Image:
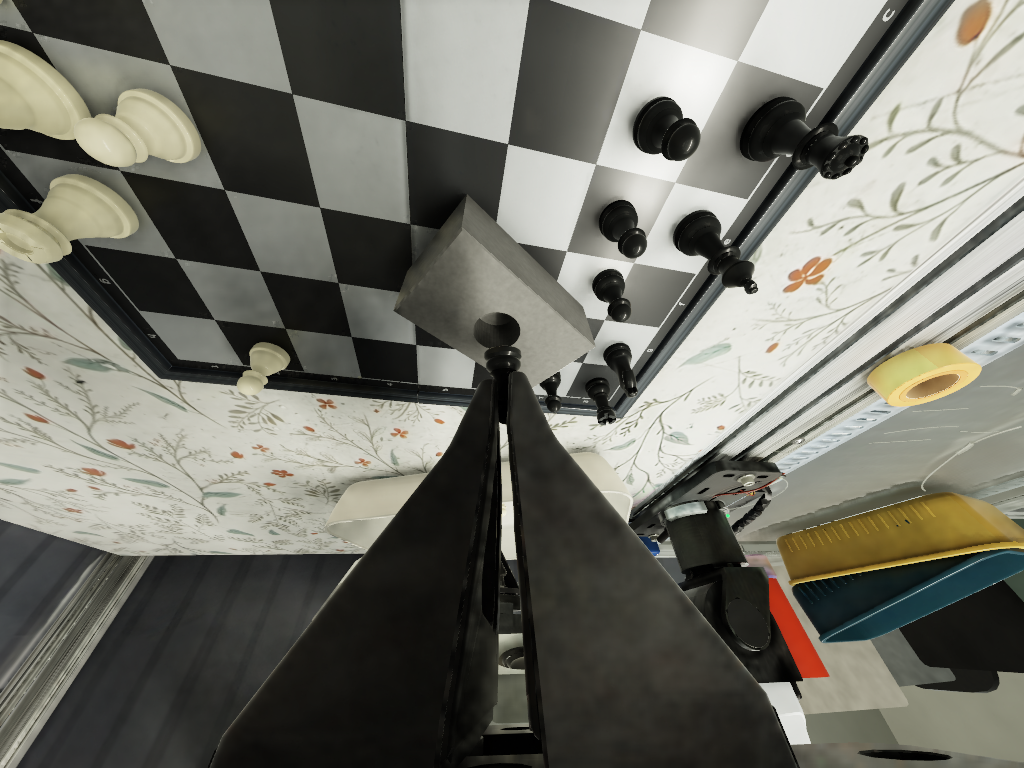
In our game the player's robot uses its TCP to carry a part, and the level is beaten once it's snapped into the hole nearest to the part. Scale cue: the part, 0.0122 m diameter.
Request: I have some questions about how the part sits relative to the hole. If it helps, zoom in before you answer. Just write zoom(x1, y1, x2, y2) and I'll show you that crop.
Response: zoom(400, 290, 570, 460)
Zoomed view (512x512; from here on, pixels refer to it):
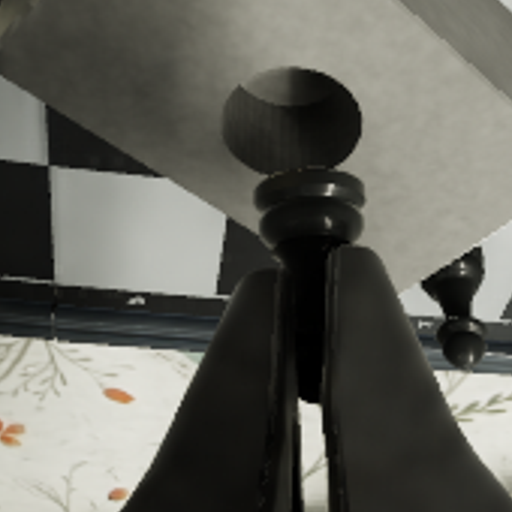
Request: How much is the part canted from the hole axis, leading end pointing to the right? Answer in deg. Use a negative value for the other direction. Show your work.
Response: Leading end at [309, 187]
20 mm back along its center line: [318, 367]
If it were straight, that would be at [313, 330]
The difference has a component of 6.0 px to the right
At about 10.0 px/mm, that's 6.0 / 10.0 = 0.6 mm
Its back end leans asin(0.6 / 20) = 2° that way, so its leading end points to the left
Answer: -2
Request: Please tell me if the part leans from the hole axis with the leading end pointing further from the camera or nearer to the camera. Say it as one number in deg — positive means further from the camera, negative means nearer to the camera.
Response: -26
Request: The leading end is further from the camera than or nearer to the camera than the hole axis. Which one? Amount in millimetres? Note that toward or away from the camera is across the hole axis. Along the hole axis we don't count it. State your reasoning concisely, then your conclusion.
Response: Leading end at [309, 187], hole at [291, 126]
Gap along the axis ≈ 9.9 mm
Pushed straight in, it lands at [307, 129]
Its miss has a component of 3.2 px further from the camera
Scale that way ≈ 6.72 px/mm
Offset = 3.2 / 6.72 = 0.5 mm
Answer: further, 0.5 mm
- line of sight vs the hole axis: 39°
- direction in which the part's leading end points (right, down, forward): [-0.06, -0.96, 0.26]
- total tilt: 26°
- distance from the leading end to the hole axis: 1.9 mm
